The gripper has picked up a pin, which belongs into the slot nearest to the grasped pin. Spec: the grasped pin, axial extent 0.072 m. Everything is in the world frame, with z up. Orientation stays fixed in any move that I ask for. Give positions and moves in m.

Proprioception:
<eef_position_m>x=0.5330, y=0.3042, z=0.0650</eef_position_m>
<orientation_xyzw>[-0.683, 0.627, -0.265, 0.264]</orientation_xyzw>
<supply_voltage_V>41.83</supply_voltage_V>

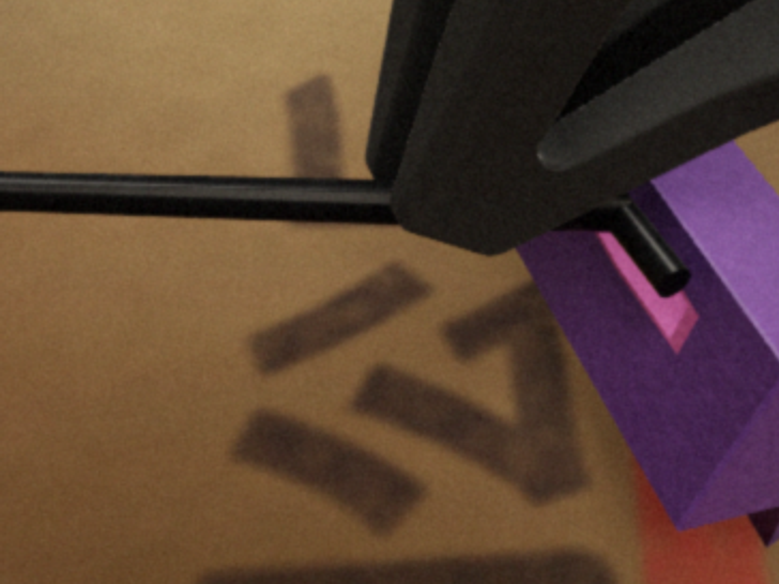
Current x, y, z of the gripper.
x=0.5330, y=0.3042, z=0.0650
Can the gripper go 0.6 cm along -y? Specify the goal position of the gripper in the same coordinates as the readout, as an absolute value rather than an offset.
x=0.5330, y=0.2982, z=0.0650
